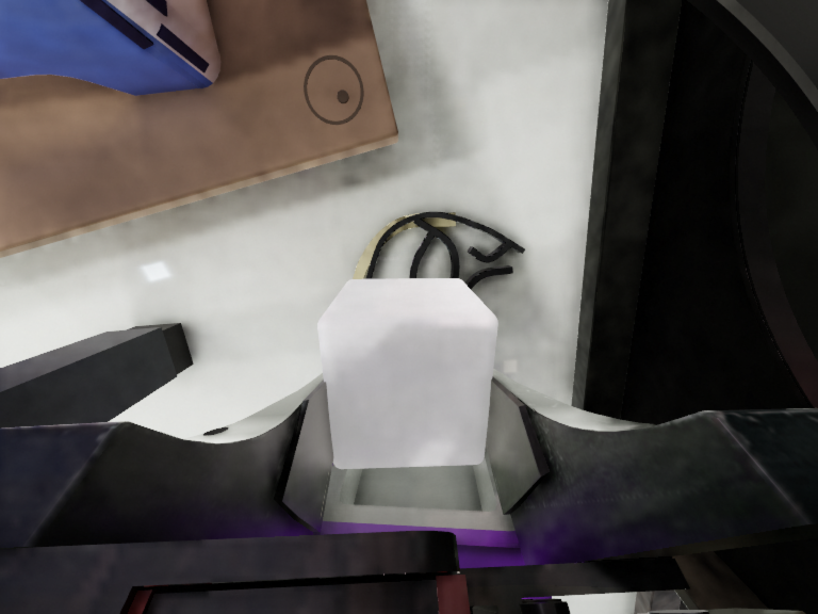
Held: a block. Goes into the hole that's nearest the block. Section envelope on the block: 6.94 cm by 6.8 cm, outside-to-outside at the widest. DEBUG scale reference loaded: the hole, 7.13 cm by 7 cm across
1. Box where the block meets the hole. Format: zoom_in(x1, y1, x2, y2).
zoom_in(220, 250, 560, 590)
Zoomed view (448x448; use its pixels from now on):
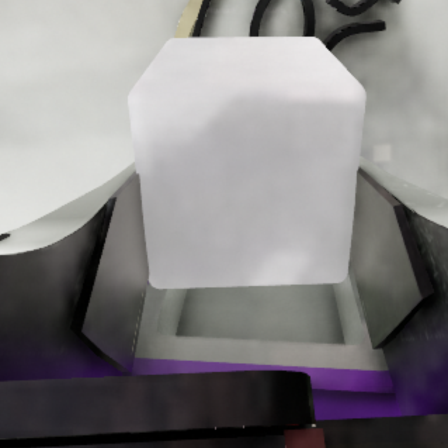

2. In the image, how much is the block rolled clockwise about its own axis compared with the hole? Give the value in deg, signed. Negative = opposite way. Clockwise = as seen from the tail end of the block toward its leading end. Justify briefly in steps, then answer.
Across its leading end, its midline runs from (167, 225) to (324, 220)
Matched to the hole, that would run from (168, 220) to (325, 225)
So it's rolled about 5° counterclockwise
Final answer: -5

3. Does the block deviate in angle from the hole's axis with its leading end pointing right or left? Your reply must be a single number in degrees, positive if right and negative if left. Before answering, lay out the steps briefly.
Leading end at (246, 222)
50 mm back along its center line: (245, 115)
If it were straight, that would be at (246, 112)
The difference has a component of 0.6 px left
At about 2.58 px/mm, that's 0.6 / 2.58 = 0.2 mm
Its tail end leans asin(0.2 / 50) = 0° that way
Final answer: 0

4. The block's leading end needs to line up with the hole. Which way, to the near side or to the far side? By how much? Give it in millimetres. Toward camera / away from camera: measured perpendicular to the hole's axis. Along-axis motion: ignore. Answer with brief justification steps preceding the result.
Leading end at (246, 222), hole at (260, 261)
Gap along the axis ≈ 14.5 mm
Pushed straight in, it lands at (246, 251)
Its miss has a component of 9.7 px to the far side
Scale that way ≈ 1.71 px/mm
Offset = 9.7 / 1.71 = 5.7 mm
Final answer: near side, 5.7 mm

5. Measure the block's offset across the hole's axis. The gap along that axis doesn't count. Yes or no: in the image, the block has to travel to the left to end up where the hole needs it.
No

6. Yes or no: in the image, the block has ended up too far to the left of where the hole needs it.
Yes

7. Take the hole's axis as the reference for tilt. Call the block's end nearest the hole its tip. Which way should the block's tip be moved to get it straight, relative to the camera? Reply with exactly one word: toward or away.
toward

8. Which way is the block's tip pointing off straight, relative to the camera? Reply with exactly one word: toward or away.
away

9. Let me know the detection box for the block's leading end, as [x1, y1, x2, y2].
[150, 176, 345, 292]

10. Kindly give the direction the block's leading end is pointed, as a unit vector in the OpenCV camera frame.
[0.00, 0.95, 0.32]

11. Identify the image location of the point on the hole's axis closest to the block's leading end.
(261, 232)

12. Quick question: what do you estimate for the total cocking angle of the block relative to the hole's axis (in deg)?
3°
